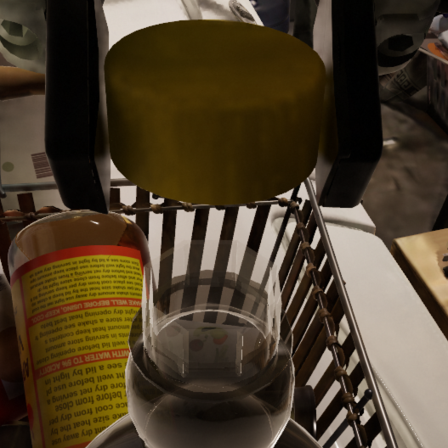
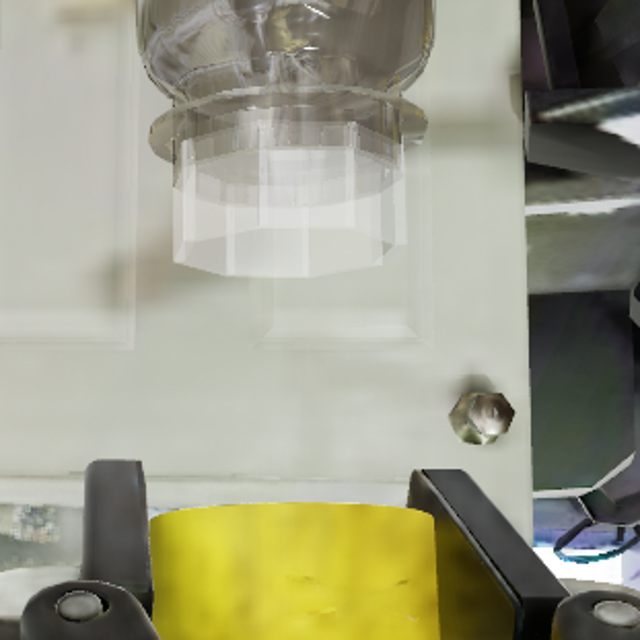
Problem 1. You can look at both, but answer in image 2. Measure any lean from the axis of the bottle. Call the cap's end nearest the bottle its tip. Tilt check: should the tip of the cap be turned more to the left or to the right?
right

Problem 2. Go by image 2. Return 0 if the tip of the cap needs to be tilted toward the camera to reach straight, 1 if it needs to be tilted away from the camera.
0

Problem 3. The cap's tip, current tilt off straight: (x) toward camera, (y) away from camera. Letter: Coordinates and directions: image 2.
y

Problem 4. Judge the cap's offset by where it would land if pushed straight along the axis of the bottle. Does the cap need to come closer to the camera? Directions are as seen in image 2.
Yes.
